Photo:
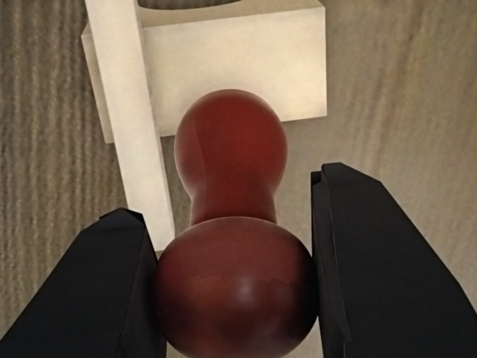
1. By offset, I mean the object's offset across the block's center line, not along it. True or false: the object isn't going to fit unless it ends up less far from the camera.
True

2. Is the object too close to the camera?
No.

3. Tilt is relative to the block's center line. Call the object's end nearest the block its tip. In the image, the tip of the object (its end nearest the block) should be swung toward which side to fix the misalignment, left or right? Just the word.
left

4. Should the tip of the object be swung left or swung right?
It should be swung left.

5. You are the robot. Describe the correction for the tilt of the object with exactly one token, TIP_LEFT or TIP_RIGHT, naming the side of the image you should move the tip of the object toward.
TIP_LEFT

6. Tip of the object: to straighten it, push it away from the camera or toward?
Away

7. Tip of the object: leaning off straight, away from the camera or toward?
Toward

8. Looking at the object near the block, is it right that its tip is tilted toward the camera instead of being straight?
Yes

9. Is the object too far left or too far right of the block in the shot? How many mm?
Left, 5.9 mm

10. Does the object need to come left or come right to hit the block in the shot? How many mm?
Right, 5.9 mm
